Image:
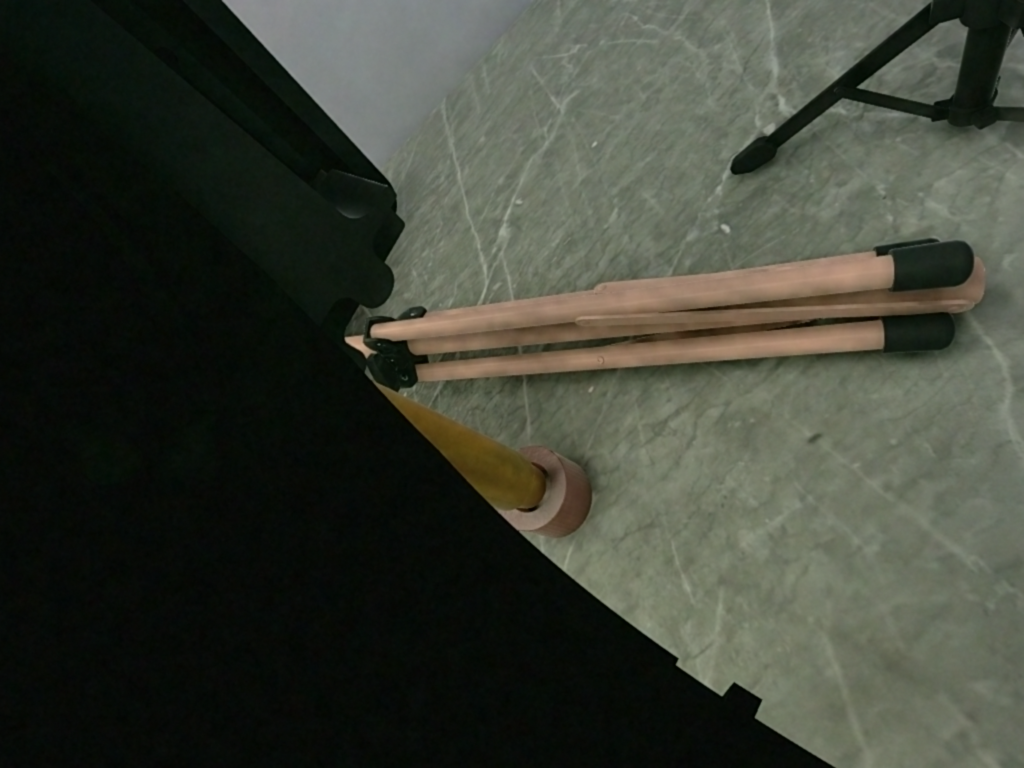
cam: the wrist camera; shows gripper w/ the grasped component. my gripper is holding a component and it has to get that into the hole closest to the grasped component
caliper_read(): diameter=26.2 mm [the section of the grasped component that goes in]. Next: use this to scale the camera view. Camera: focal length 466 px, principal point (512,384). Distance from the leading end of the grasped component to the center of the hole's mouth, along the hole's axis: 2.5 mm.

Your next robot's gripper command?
Tilt the component's rear end 3° away from the camera, pivoting on its leading end. Shift the component 2 mm away from the camera. Then guide it straight in.
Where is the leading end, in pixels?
(528,487)
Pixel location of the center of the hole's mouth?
(528,486)
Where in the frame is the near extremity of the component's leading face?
(545,493)
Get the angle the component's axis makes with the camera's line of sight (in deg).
31°
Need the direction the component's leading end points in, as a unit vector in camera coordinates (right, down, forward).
[0.51, 0.34, 0.79]
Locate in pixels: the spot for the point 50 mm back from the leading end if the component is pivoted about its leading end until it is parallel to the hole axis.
(473,466)
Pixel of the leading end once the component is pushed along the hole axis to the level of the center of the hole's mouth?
(530,487)
